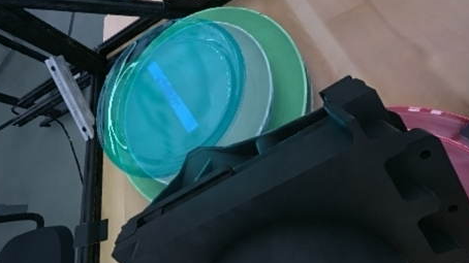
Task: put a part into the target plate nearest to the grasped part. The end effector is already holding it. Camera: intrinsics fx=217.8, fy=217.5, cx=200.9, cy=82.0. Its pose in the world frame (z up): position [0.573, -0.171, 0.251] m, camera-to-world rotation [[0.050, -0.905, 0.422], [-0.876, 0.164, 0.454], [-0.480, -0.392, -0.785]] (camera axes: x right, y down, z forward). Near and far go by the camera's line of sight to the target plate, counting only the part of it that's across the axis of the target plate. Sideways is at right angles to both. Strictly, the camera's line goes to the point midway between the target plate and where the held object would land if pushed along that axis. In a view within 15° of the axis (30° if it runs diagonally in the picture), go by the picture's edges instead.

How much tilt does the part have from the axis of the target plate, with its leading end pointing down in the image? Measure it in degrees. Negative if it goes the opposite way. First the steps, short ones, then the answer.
Leading end at (170, 92)
10 mm back along its center line: (164, 88)
If it were straight, that would be at (163, 88)
The difference has a component of 0.6 px up in the image
At about 1.06 px/mm, that's 0.6 / 1.06 = 0.6 mm
Its rear end leans asin(0.6 / 10) = 3° that way, so its leading end points down in the image
Final answer: +3
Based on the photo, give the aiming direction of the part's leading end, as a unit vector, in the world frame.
[-0.01, 0.08, -1.00]
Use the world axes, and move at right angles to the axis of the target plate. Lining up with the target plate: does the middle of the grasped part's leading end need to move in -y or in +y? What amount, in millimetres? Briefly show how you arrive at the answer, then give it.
Move down in the image ≈ -7.4 mm, along [-0.83, 0.56, 0.00]
Move away from the camera ≈ 17.3 mm, along [0.56, 0.83, 0.00]
y: -7.4 × 0.56 + 17.3 × 0.83 = 10.2 mm
Final answer: +y, 10.2 mm
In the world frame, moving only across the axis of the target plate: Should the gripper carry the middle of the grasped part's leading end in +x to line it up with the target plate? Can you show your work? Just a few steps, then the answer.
Move down in the image ≈ -7.4 mm, along [-0.83, 0.56, 0.00]
Move away from the camera ≈ 17.3 mm, along [0.56, 0.83, 0.00]
x: -7.4 × -0.83 + 17.3 × 0.56 = 15.8 mm
Final answer: Yes
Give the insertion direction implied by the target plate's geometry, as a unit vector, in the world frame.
[0.00, 0.00, -1.00]
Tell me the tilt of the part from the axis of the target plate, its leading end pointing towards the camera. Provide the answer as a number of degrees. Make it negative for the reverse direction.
-3
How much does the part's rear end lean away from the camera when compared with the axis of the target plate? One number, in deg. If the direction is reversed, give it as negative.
-3
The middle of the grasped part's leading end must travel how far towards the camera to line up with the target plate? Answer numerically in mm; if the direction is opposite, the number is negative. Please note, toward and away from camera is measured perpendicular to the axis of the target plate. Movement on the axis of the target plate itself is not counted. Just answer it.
-17.3
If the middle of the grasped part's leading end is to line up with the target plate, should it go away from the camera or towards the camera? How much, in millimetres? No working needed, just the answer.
Away, 17.3 mm
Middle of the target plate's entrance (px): (185, 93)
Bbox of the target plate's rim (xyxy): [125, 25, 268, 183]
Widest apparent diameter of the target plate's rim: 168 px
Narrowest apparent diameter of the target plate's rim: 131 px
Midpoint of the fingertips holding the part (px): (197, 152)
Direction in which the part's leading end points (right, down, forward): [0.41, 0.41, 0.81]
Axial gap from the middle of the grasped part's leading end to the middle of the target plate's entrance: 42.2 mm
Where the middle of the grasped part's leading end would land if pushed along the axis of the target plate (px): (192, 105)
